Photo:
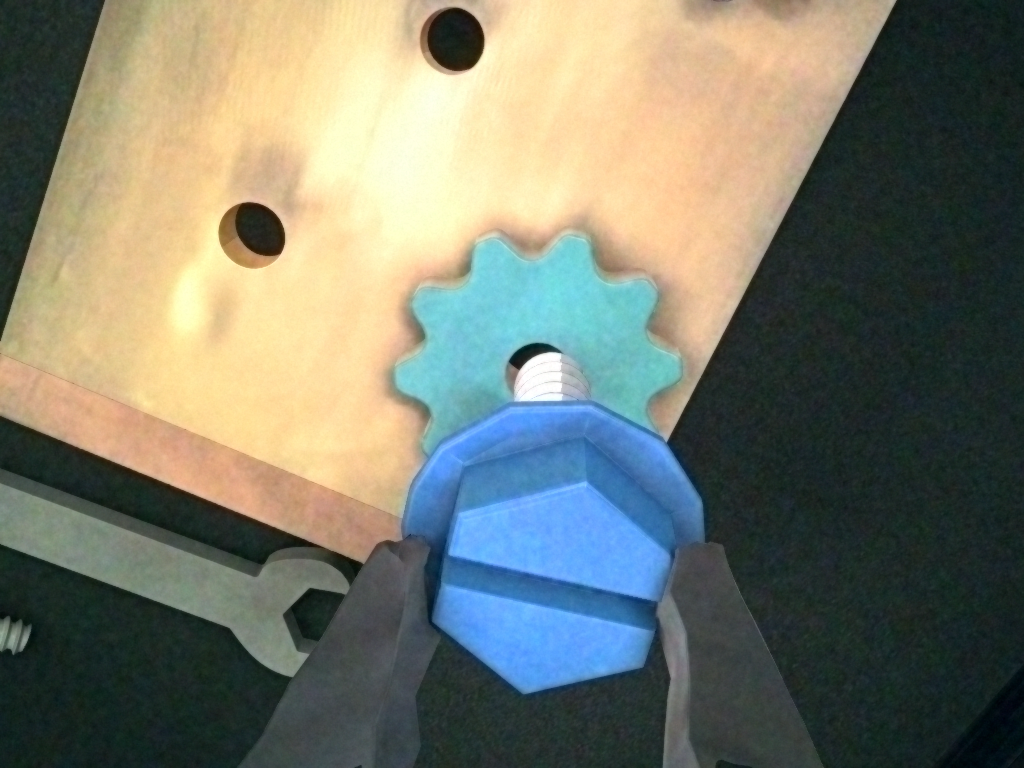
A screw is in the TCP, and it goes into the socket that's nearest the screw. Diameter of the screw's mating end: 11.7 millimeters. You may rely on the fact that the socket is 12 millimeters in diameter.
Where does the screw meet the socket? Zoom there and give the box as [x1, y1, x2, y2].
[400, 230, 750, 580]
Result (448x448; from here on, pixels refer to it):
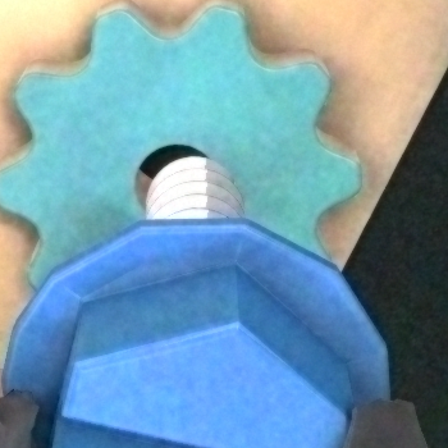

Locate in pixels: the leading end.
(192, 195)

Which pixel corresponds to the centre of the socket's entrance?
(177, 185)

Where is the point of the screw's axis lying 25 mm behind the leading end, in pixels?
(192, 285)

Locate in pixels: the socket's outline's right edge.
(219, 186)

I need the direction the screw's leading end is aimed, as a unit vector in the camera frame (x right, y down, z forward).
[0.03, -0.38, 0.92]

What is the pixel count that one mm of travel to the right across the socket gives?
6.9

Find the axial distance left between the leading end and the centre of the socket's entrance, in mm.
33

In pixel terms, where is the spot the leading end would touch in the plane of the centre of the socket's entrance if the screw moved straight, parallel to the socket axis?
(192, 124)

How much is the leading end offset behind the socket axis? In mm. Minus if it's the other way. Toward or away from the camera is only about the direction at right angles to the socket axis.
-9

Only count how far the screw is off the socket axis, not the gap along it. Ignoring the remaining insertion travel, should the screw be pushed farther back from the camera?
Yes.

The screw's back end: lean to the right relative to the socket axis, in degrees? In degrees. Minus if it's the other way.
0

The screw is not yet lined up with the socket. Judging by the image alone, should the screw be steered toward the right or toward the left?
Toward the left

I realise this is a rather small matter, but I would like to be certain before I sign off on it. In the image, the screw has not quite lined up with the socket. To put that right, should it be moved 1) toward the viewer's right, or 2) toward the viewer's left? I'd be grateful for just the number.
2

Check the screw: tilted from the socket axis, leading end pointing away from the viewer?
no

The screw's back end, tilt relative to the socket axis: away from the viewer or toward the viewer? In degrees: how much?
4° away
